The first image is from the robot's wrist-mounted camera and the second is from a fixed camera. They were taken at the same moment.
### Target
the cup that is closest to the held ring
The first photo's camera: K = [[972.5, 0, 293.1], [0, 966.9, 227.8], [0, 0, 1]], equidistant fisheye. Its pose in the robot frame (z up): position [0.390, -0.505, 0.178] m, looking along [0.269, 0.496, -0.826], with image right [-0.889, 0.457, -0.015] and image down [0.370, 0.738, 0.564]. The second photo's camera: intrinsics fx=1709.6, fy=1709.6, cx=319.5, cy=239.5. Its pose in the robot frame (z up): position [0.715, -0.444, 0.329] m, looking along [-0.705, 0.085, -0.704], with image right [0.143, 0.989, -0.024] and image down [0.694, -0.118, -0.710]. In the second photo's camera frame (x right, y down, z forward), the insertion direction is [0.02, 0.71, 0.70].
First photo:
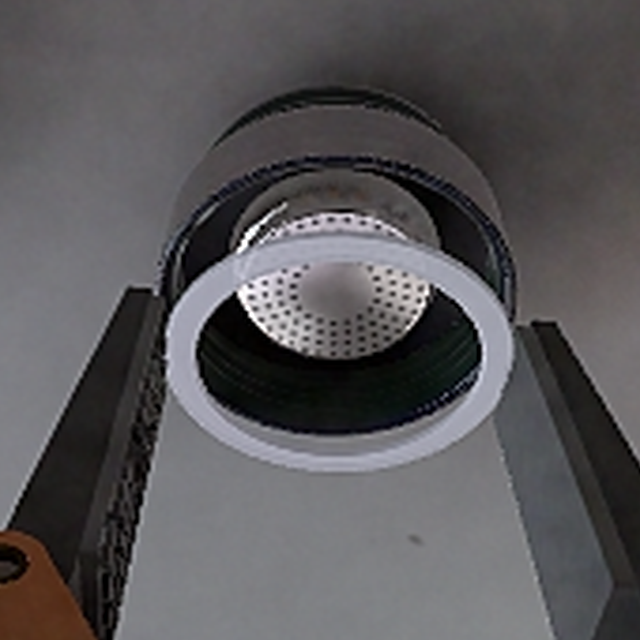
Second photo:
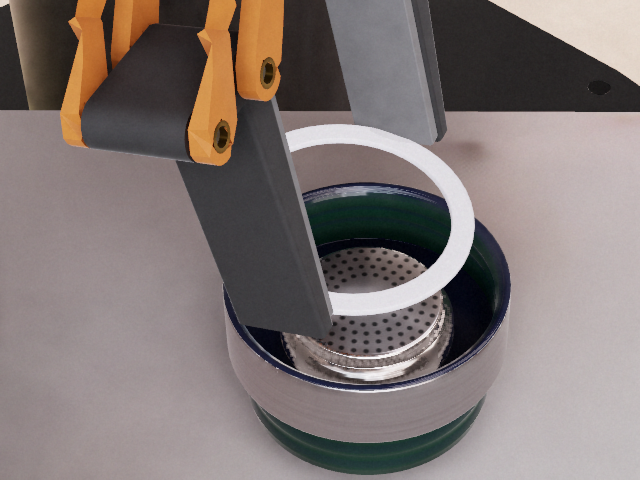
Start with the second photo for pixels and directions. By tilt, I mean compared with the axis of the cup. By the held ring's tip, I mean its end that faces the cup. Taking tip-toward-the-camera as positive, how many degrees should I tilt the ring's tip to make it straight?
3 degrees
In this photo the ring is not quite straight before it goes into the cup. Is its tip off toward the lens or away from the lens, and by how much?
Away from the lens, 3°
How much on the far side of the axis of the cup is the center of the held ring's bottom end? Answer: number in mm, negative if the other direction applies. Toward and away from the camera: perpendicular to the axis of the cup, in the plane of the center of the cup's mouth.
1.4
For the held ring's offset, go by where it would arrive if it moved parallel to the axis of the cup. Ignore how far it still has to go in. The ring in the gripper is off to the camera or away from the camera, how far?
Away from the camera, 1.4 mm.
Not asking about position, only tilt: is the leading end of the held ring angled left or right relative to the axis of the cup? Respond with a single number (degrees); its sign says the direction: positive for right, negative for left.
-5
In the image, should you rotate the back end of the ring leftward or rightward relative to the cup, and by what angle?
Leftward, 5°
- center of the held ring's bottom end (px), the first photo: [339, 361]
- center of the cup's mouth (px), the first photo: [336, 313]
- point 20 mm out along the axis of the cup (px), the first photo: [338, 386]
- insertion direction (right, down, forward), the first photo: [0.02, -0.56, 0.83]
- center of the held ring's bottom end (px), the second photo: [346, 218]
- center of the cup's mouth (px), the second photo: [366, 279]
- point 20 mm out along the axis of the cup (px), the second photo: [366, 218]
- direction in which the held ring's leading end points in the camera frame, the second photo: [-0.06, 0.67, 0.74]
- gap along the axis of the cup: 18.9 mm
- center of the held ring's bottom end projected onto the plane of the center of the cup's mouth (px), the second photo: [347, 275]
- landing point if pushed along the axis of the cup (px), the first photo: [336, 293]
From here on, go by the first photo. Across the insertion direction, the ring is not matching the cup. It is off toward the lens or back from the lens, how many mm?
Toward the lens, 4.7 mm.
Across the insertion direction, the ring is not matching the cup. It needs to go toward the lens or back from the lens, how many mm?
Back from the lens, 4.7 mm.
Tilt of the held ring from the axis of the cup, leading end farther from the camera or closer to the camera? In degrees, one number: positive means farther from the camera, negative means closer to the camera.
-5
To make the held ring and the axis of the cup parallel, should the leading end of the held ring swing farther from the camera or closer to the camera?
farther
